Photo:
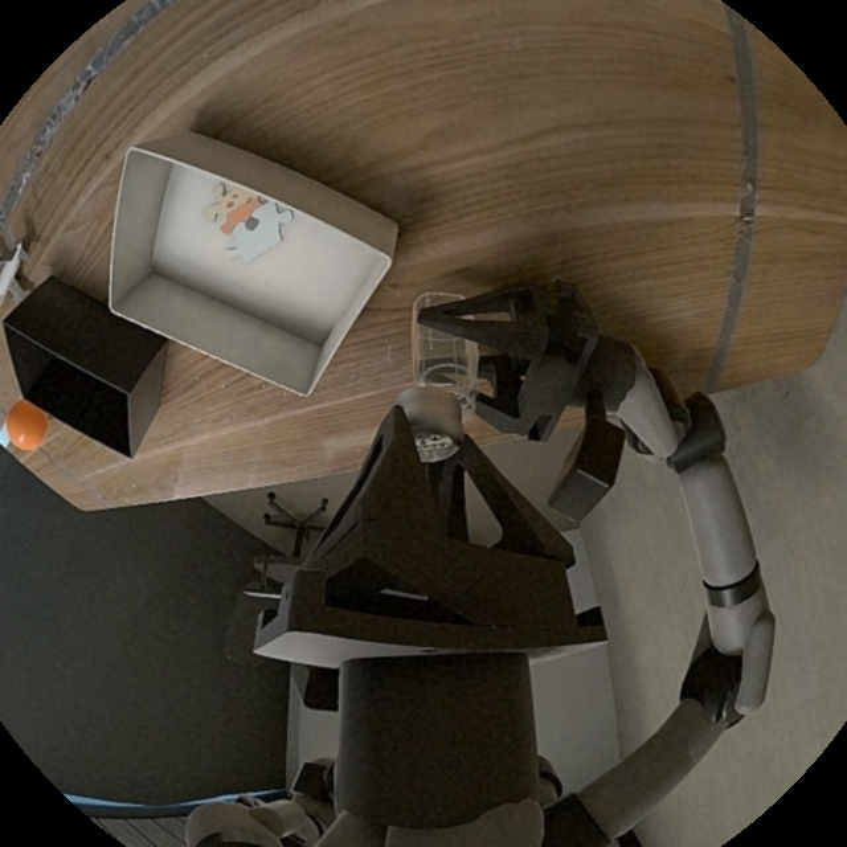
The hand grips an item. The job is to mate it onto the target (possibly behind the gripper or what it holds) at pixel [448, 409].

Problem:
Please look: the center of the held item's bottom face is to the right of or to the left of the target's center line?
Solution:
left

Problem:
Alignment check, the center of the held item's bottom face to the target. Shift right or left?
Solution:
right

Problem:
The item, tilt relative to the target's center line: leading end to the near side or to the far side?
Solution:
near side

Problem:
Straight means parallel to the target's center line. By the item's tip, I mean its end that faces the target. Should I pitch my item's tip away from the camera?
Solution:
Yes.

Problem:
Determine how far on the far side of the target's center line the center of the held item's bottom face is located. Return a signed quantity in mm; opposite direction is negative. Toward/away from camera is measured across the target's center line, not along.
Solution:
-19.4

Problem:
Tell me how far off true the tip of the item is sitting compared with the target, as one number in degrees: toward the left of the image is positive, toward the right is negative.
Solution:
-3°

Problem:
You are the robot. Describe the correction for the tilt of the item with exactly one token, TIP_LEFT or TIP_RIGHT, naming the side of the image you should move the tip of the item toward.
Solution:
TIP_LEFT
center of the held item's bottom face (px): (426, 410)
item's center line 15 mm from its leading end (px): (425, 435)
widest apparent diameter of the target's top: 54 px
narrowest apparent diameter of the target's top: 37 px
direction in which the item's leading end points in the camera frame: [0.04, -0.79, 0.62]
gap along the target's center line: 18.0 mm
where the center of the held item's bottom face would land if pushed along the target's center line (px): (426, 384)
